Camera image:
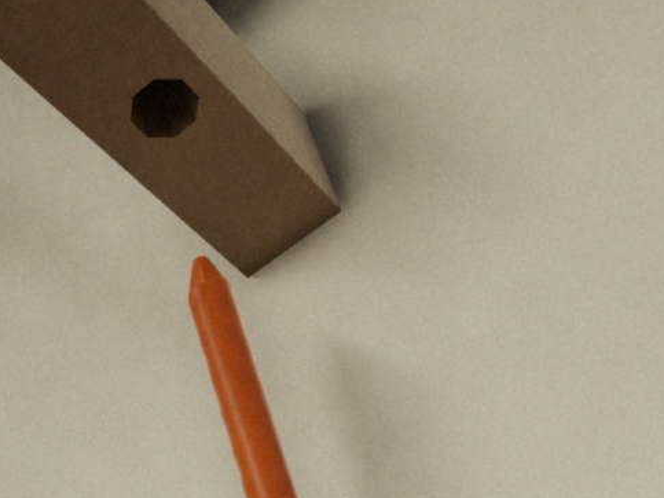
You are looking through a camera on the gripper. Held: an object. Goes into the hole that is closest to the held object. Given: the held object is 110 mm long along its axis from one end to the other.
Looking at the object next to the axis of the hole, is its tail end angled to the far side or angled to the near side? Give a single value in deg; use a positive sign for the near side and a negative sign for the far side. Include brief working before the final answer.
If it were straight, the object would be seen about 45° from end-on
It's seen about 54° from end-on
Its tail end leans 54 - 45 = 9° to the far side, so its leading end points to the near side
So: -9
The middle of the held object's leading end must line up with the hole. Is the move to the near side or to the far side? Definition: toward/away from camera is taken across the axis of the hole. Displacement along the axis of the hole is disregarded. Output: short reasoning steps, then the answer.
Leading end at (200,261), hole at (164,108)
Gap along the axis ≈ 27.1 mm
Pushed straight in, it lands at (164,144)
Its miss has a component of 33.7 px to the far side
Scale that way ≈ 5.22 px/mm
Offset = 33.7 / 5.22 = 6.5 mm
So: Near side
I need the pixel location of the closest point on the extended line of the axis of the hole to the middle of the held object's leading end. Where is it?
(201,227)
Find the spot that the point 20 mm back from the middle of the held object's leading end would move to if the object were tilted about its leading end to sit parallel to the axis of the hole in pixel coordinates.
(230,359)
